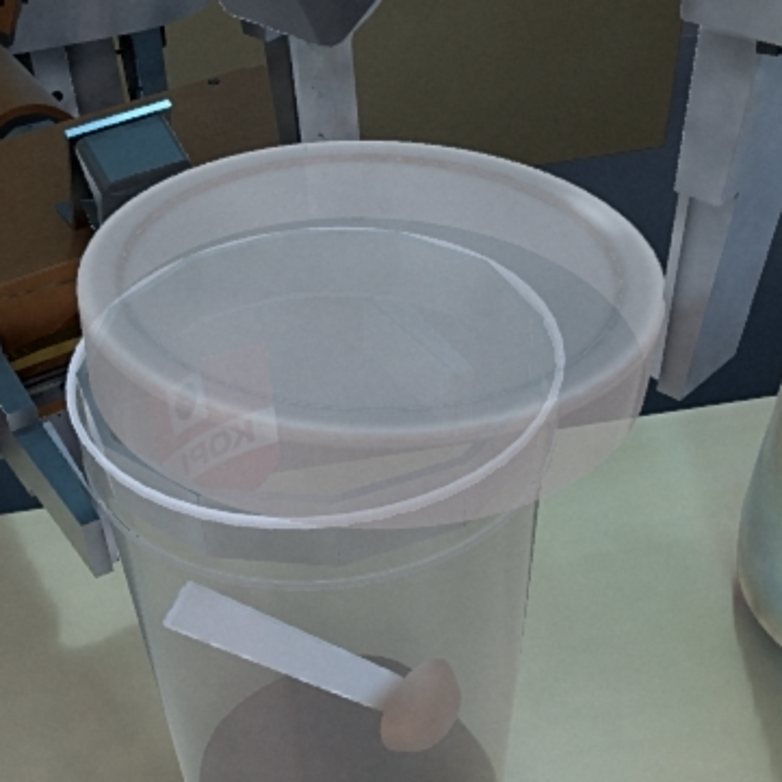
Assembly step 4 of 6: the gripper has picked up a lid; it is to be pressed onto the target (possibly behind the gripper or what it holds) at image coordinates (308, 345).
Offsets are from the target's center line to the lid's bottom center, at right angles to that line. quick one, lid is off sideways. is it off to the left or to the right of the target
to the right
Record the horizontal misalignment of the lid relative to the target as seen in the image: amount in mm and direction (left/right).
10 mm right
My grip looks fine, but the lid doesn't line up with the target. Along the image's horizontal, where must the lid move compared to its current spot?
To the left of it.
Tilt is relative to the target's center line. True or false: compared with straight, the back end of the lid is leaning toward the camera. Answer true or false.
false
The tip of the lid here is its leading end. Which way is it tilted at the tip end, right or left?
left
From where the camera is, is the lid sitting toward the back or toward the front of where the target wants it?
front
